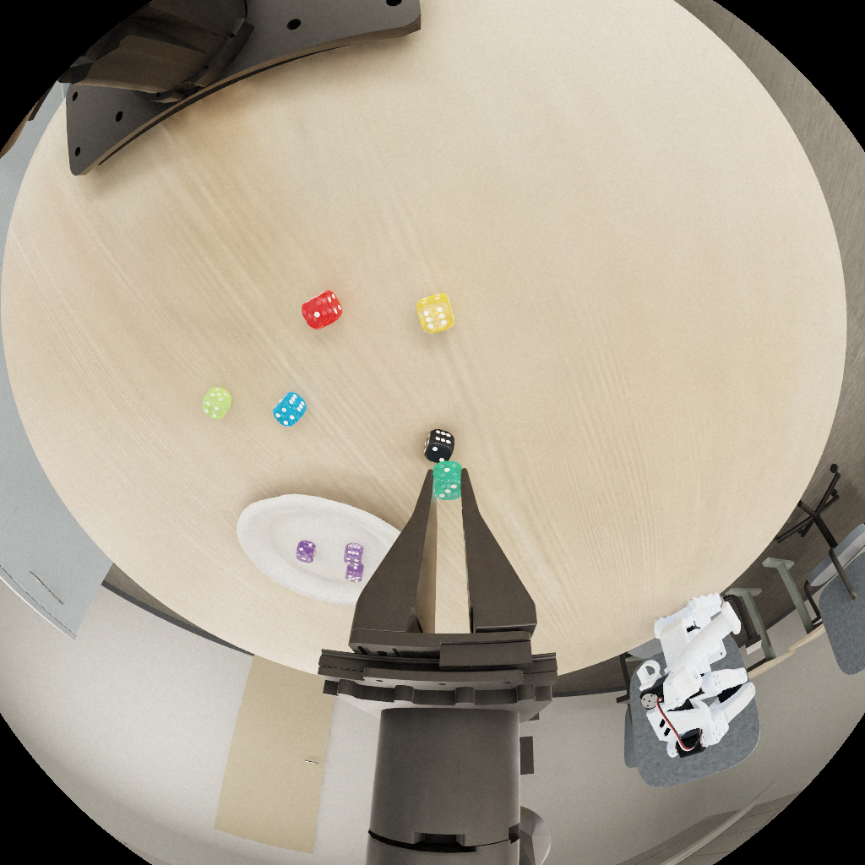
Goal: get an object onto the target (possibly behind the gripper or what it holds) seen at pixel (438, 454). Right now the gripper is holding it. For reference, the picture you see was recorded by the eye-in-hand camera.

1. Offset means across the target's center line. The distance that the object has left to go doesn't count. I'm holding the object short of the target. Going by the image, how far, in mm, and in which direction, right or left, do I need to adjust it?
5.3 mm, left

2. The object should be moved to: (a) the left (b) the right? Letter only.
a

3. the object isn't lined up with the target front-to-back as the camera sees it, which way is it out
forward, toward the camera

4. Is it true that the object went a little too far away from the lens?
No
